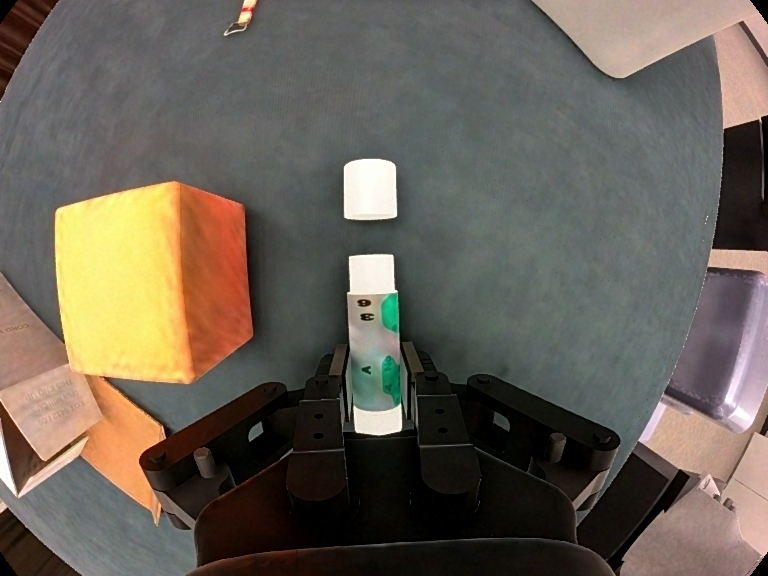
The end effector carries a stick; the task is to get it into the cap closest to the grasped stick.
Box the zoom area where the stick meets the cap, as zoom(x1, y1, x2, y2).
zoom(240, 200, 480, 440)
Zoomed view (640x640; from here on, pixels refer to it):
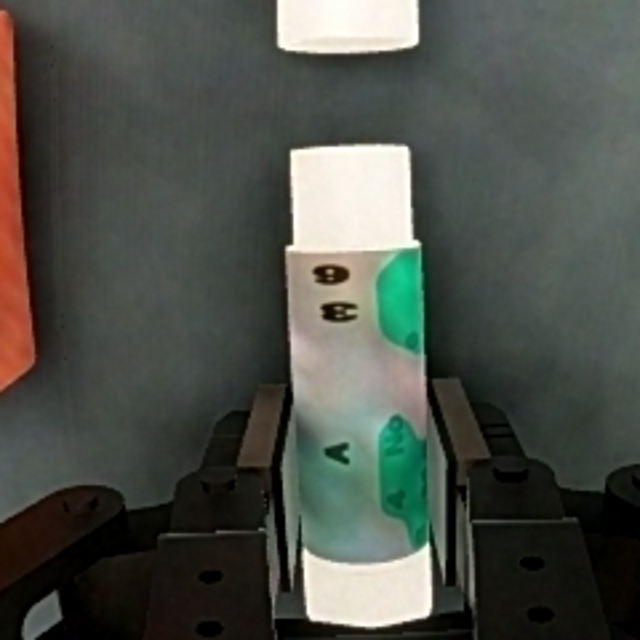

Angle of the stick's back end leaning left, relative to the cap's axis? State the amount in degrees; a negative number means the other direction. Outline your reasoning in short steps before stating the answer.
Leading end at [349, 149]
50 mm back along its center line: [361, 435]
If it were straight, that would be at [357, 430]
The difference has a component of 3.3 px right
At about 5.61 px/mm, that's 3.3 / 5.61 = 0.6 mm
Its back end leans asin(0.6 / 50) = 1° that way, so its leading end points left
Answer: -1
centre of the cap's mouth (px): [348, 44]
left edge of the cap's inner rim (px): [287, 46]
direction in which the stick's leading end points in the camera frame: [-0.04, -1.00, -0.04]
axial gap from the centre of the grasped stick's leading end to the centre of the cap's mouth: 17.7 mm
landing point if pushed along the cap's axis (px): [347, 46]
